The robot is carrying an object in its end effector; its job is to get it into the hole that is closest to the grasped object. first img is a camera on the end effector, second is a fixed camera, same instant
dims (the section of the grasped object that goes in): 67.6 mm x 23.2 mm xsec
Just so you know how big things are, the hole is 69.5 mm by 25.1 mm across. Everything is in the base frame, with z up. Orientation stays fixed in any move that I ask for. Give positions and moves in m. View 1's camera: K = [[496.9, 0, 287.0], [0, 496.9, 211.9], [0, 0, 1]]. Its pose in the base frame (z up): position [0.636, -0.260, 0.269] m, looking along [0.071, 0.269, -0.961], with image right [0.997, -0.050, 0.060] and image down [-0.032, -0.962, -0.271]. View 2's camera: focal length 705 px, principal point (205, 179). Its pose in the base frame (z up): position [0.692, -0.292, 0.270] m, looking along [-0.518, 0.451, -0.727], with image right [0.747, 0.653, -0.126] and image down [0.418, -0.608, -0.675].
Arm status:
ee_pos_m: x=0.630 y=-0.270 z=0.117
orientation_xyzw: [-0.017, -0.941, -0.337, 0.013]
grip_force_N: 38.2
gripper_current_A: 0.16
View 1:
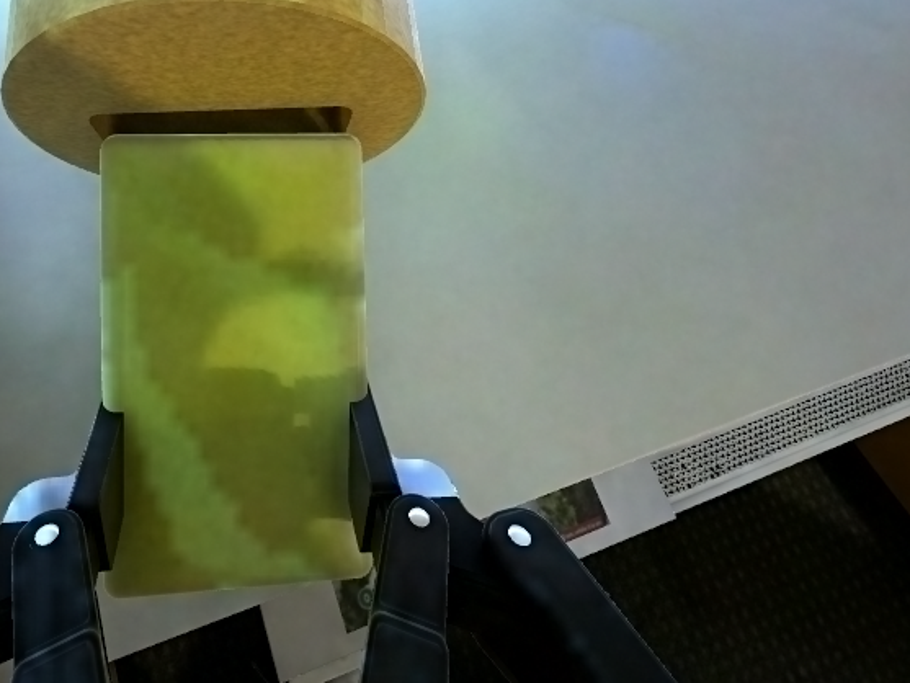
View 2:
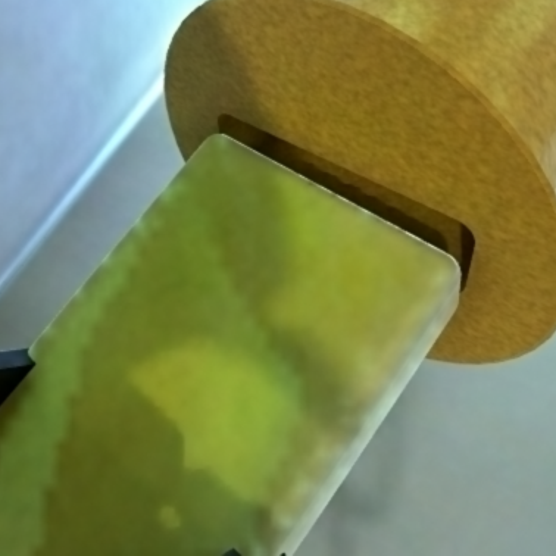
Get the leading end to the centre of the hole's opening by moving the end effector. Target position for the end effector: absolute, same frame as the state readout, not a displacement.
x=0.627 y=-0.267 z=0.115

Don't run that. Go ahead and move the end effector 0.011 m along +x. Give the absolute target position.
x=0.641 y=-0.270 z=0.117
